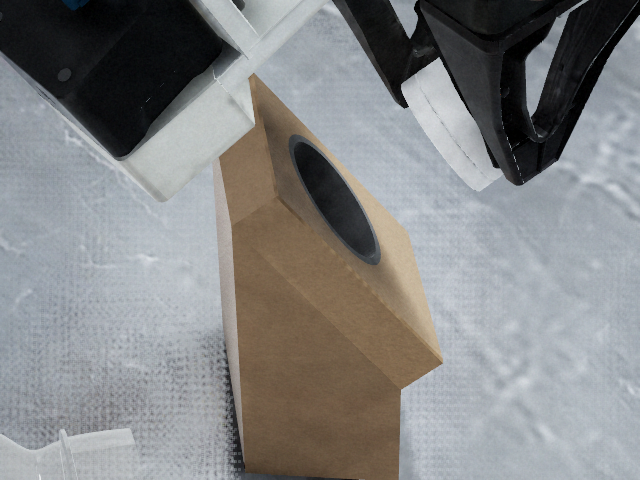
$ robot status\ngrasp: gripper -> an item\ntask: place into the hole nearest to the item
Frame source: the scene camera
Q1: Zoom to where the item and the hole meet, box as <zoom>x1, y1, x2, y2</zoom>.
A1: <zoom>220, 0, 580, 360</zoom>
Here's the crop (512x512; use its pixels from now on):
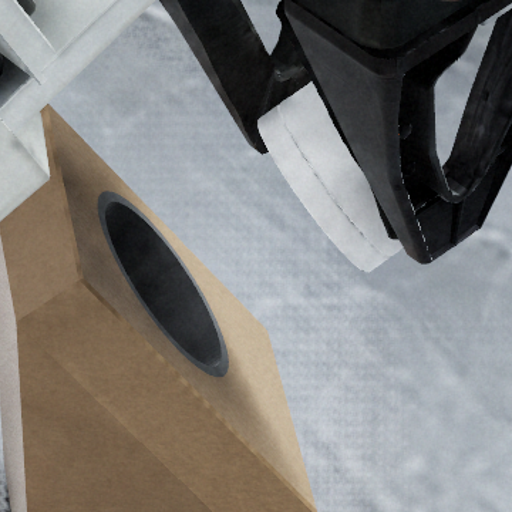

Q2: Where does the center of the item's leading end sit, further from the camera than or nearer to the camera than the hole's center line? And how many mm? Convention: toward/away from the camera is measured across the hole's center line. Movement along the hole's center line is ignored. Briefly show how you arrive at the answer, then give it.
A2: Leading end at (313, 196), hole at (163, 283)
Gap along the axis ≈ 34.9 mm
Pushed straight in, it lands at (142, 309)
Its miss has a component of 32.0 px nearer to the camera
Scale that way ≈ 1.59 px/mm
Offset = 32.0 / 1.59 = 20.1 mm
Answer: nearer, 20.1 mm

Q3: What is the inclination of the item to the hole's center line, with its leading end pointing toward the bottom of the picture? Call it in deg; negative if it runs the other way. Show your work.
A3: Leading end at (313, 196)
10 mm back along its center line: (362, 160)
If it were straight, that would be at (363, 163)
The difference has a component of 2.4 px toward the top of the picture
At about 6.12 px/mm, that's 2.4 / 6.12 = 0.4 mm
Its rear end leans asin(0.4 / 10) = 2° that way, so its leading end points toward the bottom of the picture
Answer: 2

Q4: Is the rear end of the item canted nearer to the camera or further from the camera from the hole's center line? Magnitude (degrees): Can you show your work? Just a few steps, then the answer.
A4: If it were straight, the item would be seen about 78° from end-on
It's seen about 82° from end-on
Its rear end leans 82 - 78 = 4° further from the camera, so its leading end points nearer to the camera
Answer: further, 4°
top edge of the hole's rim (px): (109, 202)
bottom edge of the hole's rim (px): (217, 364)
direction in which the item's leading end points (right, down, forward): [-0.79, 0.57, 0.20]
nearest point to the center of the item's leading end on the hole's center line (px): (328, 173)
